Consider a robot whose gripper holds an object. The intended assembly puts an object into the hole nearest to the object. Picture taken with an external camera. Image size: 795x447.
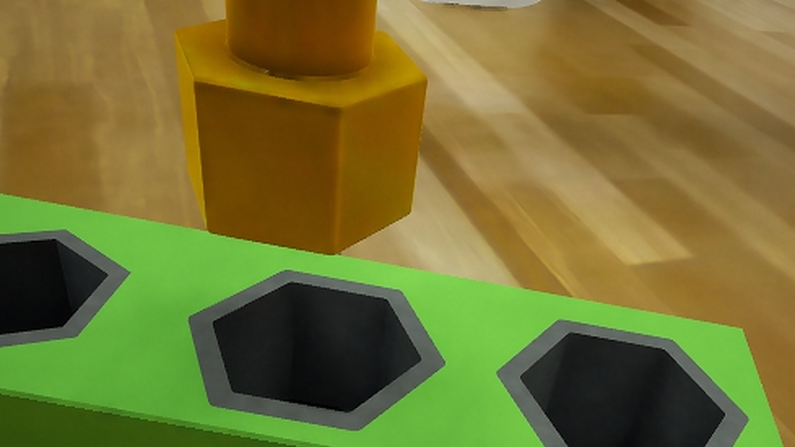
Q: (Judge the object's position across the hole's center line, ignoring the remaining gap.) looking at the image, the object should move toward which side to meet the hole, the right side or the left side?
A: the right side

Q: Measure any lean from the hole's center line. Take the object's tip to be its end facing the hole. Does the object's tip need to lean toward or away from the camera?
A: It needs to lean toward the camera.

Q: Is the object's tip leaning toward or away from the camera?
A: It's leaning away from the camera.

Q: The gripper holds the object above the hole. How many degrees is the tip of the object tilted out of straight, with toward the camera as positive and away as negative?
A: -2.5°

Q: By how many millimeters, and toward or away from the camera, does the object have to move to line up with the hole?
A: 2.0 mm toward the camera.

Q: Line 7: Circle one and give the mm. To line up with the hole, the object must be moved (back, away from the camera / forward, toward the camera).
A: Forward, toward the camera, 2.0 mm

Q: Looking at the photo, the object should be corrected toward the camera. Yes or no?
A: Yes
